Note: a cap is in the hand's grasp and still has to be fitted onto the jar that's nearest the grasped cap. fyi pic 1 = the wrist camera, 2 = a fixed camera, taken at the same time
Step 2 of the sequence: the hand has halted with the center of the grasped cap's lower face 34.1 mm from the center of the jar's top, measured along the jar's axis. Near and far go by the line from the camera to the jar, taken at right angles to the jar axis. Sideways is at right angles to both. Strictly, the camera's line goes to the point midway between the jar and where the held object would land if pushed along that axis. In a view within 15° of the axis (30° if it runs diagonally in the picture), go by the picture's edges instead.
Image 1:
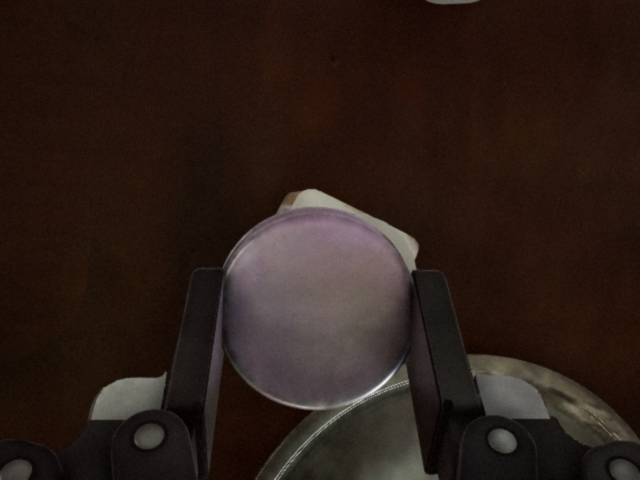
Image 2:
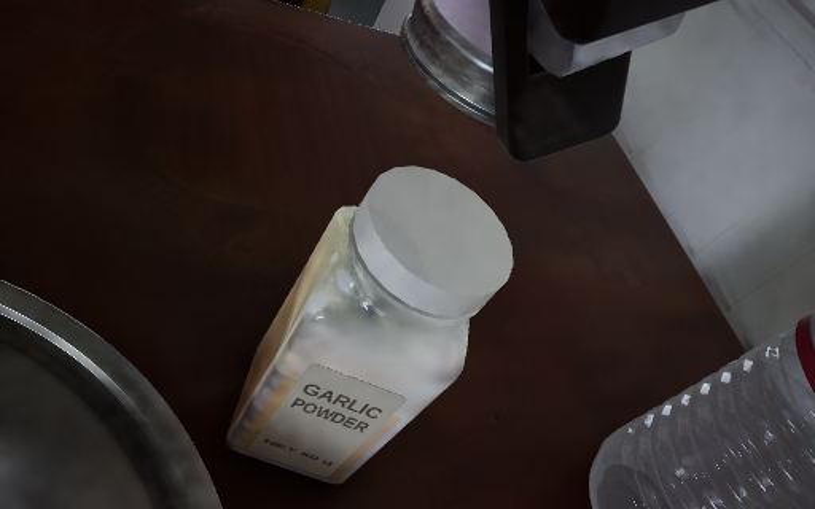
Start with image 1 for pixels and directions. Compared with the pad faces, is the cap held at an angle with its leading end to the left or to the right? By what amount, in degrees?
Left, 1°
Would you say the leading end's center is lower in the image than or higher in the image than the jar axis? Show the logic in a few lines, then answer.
Leading end at (315, 303), jar at (350, 281)
Gap along the axis ≈ 34.1 mm
Pushed straight on, it lands at (300, 285)
Its miss has a component of 3.3 px toward the bottom of the picture
Scale that way ≈ 3.57 px/mm
Offset = 3.3 / 3.57 = 0.9 mm
Final answer: Lower
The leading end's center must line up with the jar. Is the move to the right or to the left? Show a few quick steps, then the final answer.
Leading end at (315, 303), jar at (350, 281)
Gap along the axis ≈ 34.1 mm
Pushed straight on, it lands at (300, 285)
Its miss has a component of 49.9 px to the left
Scale that way ≈ 3.55 px/mm
Offset = 49.9 / 3.55 = 14.1 mm
Final answer: Right
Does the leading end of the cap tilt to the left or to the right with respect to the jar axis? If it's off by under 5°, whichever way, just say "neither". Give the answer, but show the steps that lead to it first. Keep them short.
Leading end at (315, 303)
10 mm back along its center line: (318, 315)
If it were straight, that would be at (320, 310)
The difference has a component of 2.7 px to the left
At about 4.7 px/mm, that's 2.7 / 4.7 = 0.6 mm
Its back end leans asin(0.6 / 10) = 3° that way, so its leading end points to the right
Final answer: neither
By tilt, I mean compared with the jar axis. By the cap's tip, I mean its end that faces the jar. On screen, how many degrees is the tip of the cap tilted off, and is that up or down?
5°, up
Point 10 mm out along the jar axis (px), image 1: (357, 285)
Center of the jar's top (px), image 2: (443, 226)
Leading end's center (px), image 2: (498, 71)
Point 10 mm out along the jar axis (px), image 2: (465, 198)
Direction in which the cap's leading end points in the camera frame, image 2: [-0.35, 0.64, 0.68]
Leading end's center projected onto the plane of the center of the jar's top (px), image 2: (422, 181)
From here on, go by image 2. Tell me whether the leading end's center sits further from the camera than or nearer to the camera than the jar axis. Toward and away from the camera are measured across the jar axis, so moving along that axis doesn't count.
Further
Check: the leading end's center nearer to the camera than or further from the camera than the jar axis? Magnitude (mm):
Further, 9.4 mm
